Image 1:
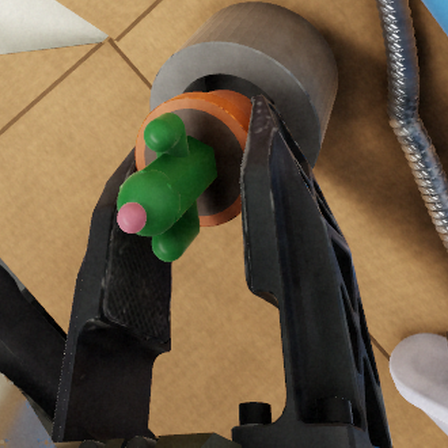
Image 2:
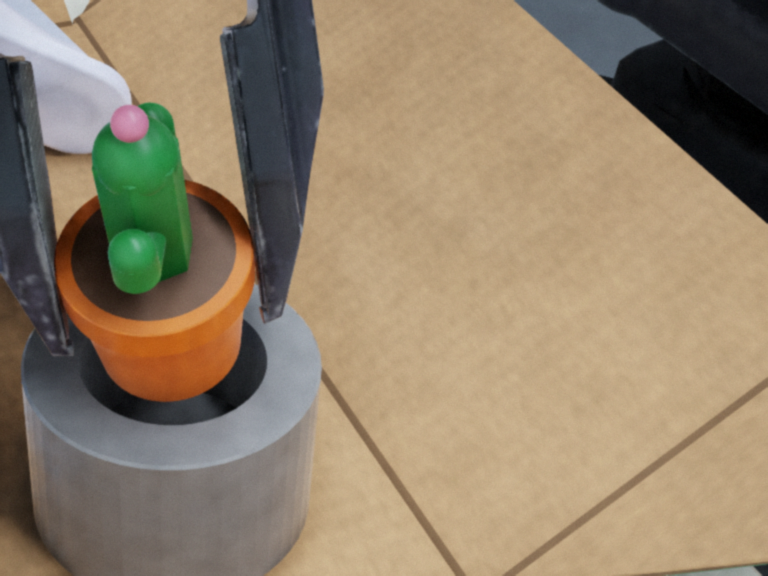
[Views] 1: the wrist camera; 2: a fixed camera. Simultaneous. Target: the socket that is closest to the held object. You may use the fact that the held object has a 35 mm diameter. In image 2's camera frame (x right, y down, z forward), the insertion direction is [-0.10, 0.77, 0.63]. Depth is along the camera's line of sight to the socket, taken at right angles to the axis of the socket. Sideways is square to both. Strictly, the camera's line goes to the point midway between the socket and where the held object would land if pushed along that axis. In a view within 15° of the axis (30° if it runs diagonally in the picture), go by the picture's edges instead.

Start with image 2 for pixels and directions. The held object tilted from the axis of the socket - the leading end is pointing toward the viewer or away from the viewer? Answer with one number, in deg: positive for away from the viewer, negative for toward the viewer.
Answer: 15
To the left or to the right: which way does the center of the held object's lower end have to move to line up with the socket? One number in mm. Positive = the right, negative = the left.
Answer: 1
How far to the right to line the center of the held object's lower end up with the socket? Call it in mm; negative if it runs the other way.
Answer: 1
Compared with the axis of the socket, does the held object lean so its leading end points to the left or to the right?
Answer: Right
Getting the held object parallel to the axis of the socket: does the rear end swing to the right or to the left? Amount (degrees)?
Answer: 6° right
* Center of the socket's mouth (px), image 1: (229, 124)
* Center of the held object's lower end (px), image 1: (226, 131)
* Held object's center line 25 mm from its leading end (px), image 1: (198, 157)
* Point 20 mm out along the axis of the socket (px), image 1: (207, 160)
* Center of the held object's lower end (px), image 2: (170, 341)
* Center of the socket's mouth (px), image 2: (173, 358)
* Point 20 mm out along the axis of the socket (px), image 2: (173, 279)
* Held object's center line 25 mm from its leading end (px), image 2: (156, 266)
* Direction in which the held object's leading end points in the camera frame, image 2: [-0.02, 0.57, 0.82]
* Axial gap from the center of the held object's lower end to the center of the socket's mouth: 4 mm
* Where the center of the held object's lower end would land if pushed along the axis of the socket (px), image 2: (170, 357)
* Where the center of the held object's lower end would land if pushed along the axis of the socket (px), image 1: (230, 124)
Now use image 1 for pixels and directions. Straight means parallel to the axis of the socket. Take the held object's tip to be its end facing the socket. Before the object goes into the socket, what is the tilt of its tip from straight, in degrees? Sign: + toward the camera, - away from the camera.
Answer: -14°
